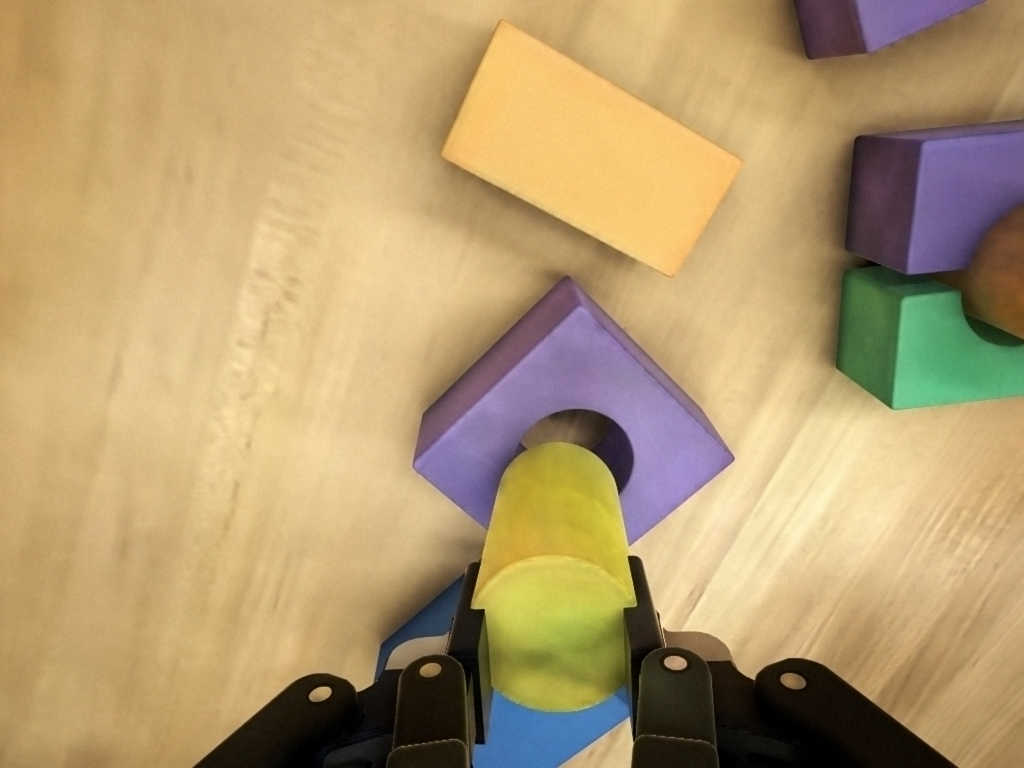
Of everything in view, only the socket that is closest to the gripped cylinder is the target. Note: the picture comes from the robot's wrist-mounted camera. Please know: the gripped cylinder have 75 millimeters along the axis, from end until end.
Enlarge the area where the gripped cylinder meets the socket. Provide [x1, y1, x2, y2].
[270, 218, 820, 768]
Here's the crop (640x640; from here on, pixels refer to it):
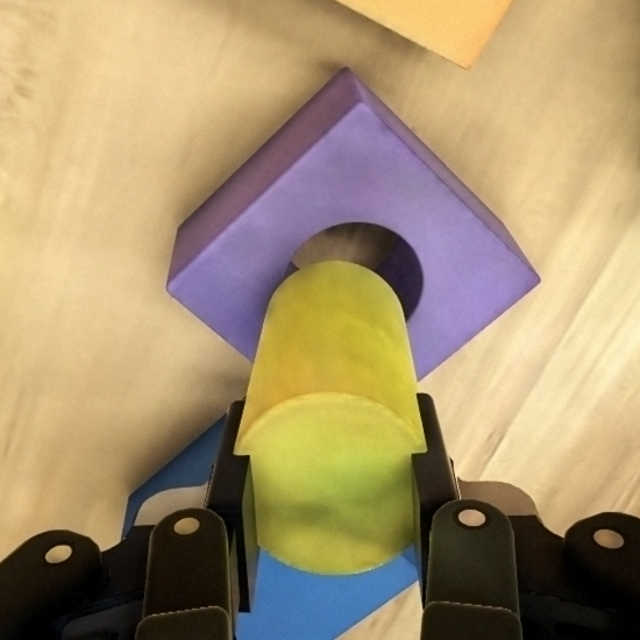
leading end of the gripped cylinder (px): [334, 325]
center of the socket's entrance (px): [353, 286]
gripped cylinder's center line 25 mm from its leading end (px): [333, 367]
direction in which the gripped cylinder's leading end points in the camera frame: [0.07, -0.24, 0.97]
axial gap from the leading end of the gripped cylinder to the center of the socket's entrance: 7.1 mm
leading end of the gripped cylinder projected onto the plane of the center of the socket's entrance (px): [332, 312]

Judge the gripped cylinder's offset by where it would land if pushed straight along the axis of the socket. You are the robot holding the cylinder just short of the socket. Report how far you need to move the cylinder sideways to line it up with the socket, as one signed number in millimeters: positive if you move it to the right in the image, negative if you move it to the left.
+7.3 mm

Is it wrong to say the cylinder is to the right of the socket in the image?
Yes

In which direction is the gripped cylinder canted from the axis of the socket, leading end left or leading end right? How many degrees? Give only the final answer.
right, 4°

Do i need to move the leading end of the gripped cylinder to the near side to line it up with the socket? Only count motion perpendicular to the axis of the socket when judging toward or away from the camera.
yes

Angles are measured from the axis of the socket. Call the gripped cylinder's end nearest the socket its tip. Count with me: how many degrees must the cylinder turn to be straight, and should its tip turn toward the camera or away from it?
9 degrees, toward the camera.

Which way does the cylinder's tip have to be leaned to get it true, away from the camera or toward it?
Toward
